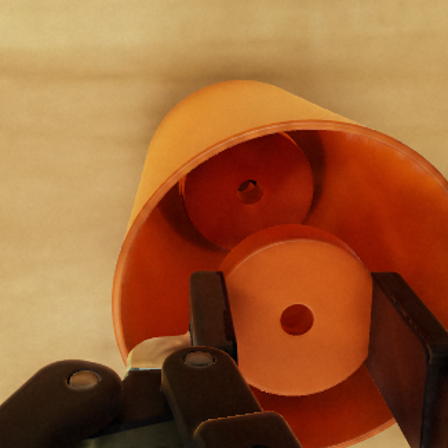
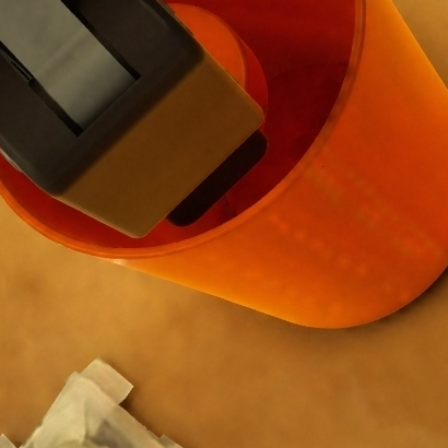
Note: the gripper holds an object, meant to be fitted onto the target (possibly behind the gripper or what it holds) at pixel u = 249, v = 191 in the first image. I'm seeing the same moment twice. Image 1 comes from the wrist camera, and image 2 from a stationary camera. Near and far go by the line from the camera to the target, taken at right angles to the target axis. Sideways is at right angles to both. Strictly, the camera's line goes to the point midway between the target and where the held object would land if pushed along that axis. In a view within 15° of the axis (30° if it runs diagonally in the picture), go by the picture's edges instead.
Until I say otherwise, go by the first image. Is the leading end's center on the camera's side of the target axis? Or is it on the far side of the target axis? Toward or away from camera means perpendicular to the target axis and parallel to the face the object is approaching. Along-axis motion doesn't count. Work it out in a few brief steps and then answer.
The first image: leading end at (289, 300), target at (249, 191)
The second image: leading end at (174, 120), target at (304, 150)
Let g be the gap along the axis, d the offset away from the first image's camera, and s the offset to the right in the first image
s ≈ -2.3 mm
In the first image it looks 26.1 mm out along the axis: 0.39 g + 0.92 d + 0.01 s = 26.1
In the second image it looks 21.6 mm out along the axis: 0.52 g - 0.28 d - 0.81 s = 21.6
Solving: g = 43.4 mm, d = 10.0 mm
Final answer: far side

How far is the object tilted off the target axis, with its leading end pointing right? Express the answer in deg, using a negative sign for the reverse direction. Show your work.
Leading end at (289, 300)
10 mm back along its center line: (297, 319)
If it were straight, that would be at (299, 322)
The difference has a component of 0.2 px left
At about 4.63 px/mm, that's 0.2 / 4.63 = 0.0 mm
Its tail end leans asin(0.0 / 10) = 0° that way
Final answer: 0

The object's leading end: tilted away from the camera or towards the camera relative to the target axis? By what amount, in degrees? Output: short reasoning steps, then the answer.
Leading end at (289, 300)
10 mm back along its center line: (297, 319)
If it were straight, that would be at (299, 322)
The difference has a component of 3.7 px towards the camera
At about 4.05 px/mm, that's 3.7 / 4.05 = 0.9 mm
Its tail end leans asin(0.9 / 10) = 5° that way, so its leading end points away from the camera
Final answer: 5° away
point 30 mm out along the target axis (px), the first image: (270, 235)
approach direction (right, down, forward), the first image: [-0.08, -0.28, 0.96]
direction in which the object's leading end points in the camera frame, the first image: [-0.03, -0.20, 0.98]
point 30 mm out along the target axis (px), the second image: (238, 97)
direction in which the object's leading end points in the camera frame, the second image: [0.37, 0.40, 0.84]
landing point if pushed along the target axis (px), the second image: (275, 194)
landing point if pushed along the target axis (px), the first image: (255, 225)
